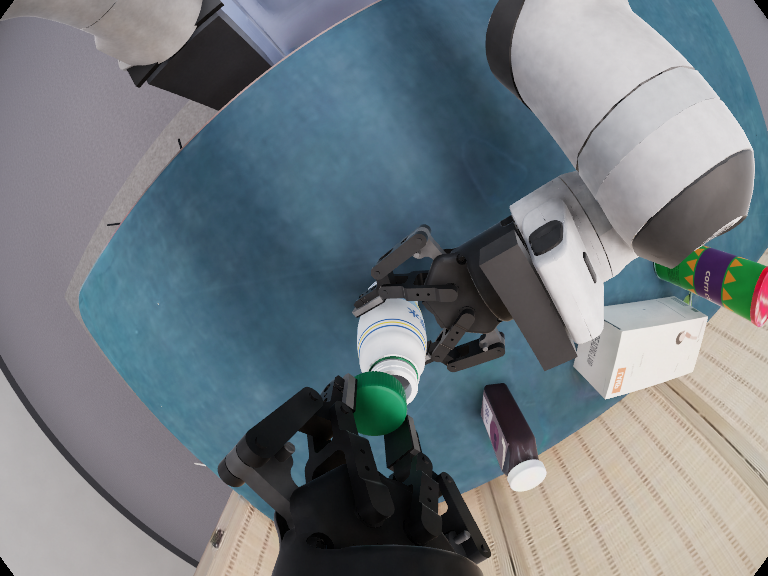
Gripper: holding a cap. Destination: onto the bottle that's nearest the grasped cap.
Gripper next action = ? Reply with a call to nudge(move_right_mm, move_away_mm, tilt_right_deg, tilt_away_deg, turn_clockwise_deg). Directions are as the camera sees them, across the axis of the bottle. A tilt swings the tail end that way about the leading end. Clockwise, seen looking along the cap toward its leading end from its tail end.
nudge(12.7, 2.2, -2, 2, 0)

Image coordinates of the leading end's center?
(374, 397)

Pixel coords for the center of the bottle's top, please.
(393, 390)

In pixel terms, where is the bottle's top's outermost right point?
(417, 390)

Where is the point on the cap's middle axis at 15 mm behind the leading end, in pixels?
(374, 411)

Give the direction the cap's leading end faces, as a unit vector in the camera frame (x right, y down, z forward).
[-0.03, -0.26, 0.97]

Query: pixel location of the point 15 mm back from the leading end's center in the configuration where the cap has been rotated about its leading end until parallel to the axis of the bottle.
(373, 411)

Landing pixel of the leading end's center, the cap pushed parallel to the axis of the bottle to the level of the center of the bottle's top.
(374, 387)

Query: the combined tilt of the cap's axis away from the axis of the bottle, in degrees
3°
